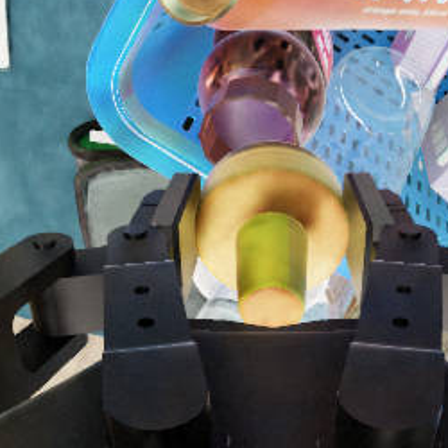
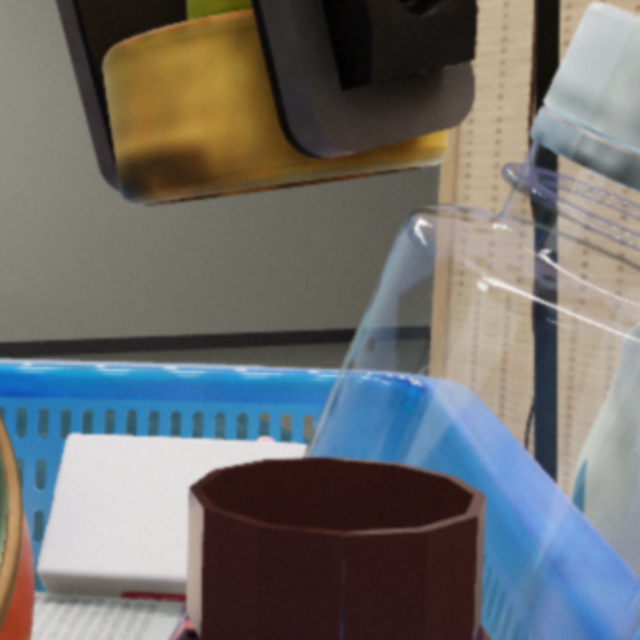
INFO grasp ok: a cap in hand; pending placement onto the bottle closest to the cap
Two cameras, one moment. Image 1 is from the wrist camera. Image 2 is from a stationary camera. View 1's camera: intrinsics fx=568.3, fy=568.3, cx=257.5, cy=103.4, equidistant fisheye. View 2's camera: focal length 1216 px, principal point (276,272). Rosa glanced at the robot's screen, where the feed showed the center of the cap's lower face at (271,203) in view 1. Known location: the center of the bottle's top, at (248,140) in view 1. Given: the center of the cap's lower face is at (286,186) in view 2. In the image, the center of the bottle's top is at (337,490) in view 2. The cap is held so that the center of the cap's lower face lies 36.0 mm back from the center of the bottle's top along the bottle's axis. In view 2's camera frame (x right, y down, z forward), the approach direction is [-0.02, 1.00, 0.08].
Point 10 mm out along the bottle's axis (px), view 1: (244,155)
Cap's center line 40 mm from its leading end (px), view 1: (271,289)
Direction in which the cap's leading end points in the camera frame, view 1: [0.02, -0.34, 0.94]
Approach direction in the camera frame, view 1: [0.13, -0.45, 0.88]
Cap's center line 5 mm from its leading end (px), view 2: (280,146)
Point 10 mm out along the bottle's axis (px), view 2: (340,407)
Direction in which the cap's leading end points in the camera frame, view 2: [0.14, 0.99, 0.05]
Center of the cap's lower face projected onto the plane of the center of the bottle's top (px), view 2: (279,470)
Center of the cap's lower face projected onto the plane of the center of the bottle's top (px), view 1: (282,140)
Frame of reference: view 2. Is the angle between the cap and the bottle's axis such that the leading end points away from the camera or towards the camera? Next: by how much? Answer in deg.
Towards, 1 degree
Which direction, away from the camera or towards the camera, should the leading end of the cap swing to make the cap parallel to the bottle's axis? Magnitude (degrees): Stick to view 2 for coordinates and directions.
Away, 1 degree
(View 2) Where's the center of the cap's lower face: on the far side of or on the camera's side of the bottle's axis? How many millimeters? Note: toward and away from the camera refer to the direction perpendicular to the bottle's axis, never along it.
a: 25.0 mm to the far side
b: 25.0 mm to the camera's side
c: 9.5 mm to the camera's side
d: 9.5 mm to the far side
d
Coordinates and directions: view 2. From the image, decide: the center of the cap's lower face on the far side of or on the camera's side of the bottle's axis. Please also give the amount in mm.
Far side, 9.5 mm
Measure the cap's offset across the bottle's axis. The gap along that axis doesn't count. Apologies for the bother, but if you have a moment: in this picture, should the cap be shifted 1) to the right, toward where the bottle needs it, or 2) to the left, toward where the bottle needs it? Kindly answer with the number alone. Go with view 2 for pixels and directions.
1
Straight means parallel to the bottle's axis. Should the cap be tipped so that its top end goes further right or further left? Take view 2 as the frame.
right
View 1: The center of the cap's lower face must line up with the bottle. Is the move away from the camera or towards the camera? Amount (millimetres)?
Away, 3.0 mm
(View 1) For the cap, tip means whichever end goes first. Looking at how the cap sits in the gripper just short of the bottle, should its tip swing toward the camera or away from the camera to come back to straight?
Its tip should swing 8° toward the camera.
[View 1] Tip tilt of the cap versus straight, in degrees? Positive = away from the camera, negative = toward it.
+8°
